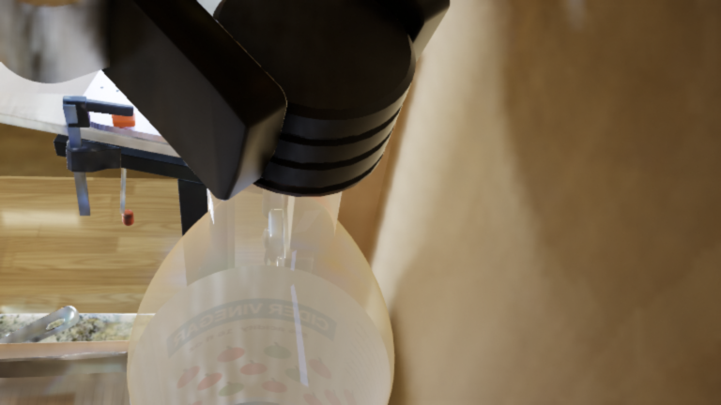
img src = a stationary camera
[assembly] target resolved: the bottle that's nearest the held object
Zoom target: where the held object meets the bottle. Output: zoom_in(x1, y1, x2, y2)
zoom_in(170, 0, 510, 340)
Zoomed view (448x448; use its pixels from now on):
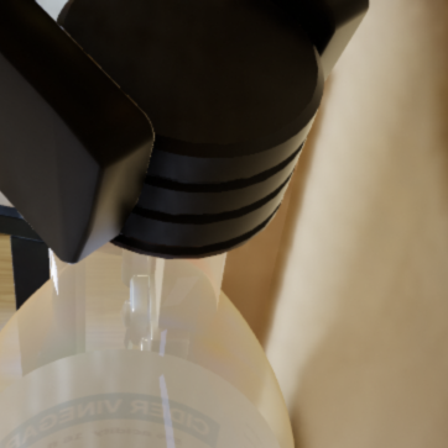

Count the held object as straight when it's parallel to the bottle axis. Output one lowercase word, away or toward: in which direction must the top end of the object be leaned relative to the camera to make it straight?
away

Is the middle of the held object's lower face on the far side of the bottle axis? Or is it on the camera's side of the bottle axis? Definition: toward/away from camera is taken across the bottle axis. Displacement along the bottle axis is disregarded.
camera's side

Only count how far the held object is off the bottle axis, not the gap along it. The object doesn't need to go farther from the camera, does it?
Yes, it does.

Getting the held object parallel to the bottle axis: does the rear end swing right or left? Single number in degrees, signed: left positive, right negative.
5

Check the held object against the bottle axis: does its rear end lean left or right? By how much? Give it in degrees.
right, 5°

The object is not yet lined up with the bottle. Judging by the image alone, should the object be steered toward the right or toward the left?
Toward the left

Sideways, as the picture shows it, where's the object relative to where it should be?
Too far right

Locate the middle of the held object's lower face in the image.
(168, 162)

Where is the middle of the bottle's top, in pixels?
(140, 222)

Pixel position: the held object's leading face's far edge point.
(174, 78)

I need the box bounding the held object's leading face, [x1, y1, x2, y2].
[45, 77, 284, 260]

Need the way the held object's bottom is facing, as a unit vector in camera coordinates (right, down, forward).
[-0.22, 0.57, 0.79]

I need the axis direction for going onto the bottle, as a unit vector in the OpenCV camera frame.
[-0.13, 0.66, 0.74]

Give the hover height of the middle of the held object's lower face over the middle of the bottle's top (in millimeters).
15.1 mm

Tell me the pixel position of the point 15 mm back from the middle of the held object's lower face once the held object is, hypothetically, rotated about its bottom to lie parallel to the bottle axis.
(176, 62)

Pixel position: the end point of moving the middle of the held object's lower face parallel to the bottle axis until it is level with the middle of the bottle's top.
(160, 245)

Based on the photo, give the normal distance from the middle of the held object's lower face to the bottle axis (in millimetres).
5.0 mm
